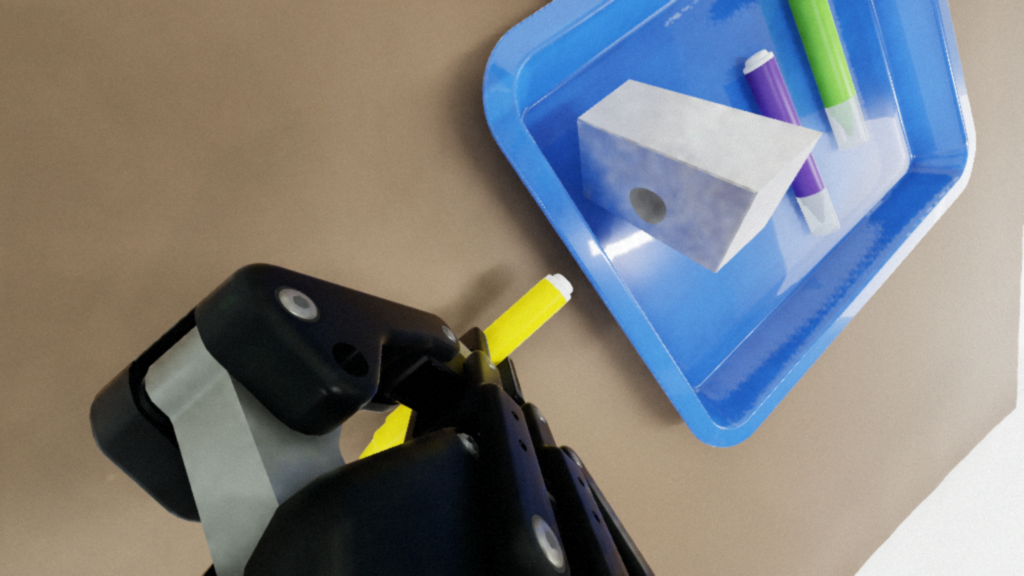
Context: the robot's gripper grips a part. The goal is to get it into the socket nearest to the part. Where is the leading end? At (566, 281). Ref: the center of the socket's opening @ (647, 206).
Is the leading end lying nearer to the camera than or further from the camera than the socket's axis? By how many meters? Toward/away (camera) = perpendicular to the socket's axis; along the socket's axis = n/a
Further, 0.0091 m
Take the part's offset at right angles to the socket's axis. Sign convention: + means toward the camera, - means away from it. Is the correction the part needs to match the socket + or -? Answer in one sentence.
The correction is +.
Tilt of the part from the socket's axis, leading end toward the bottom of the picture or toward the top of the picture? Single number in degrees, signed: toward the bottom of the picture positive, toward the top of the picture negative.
-1.1
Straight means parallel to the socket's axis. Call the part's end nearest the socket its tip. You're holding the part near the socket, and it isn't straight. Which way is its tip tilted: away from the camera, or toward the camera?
toward
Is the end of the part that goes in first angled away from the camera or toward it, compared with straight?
toward
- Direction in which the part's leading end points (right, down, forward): [0.75, -0.66, 0.05]
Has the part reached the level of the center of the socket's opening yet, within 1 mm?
No
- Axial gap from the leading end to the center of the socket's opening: 0.0492 m
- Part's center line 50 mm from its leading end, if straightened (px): (481, 354)
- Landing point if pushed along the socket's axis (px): (640, 217)
